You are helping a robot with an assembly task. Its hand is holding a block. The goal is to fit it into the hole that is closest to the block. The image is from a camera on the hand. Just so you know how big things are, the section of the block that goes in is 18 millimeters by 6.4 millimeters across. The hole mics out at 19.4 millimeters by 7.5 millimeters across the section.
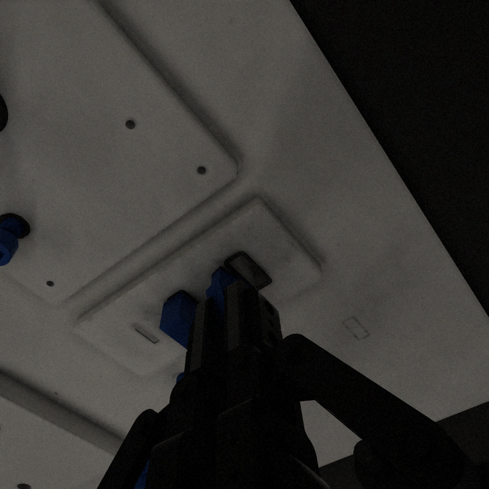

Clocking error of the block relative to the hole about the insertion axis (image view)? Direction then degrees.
CCW 14 deg

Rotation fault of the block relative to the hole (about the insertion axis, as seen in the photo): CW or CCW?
CCW

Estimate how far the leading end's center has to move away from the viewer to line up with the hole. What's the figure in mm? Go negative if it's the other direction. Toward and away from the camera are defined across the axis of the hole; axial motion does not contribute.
-4

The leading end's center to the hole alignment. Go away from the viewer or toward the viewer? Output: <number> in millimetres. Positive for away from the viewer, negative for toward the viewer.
-4
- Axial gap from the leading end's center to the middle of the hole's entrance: 0 mm
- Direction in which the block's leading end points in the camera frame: [-0.03, -0.59, 0.80]

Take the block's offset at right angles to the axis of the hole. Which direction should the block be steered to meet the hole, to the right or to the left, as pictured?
It should be steered to the right.

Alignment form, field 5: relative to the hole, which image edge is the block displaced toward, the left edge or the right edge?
Left edge
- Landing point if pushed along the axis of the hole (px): (231, 278)
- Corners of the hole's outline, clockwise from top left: (228, 263), (241, 254), (267, 280), (254, 288)
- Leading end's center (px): (231, 279)
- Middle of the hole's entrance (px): (248, 272)
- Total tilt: 1°
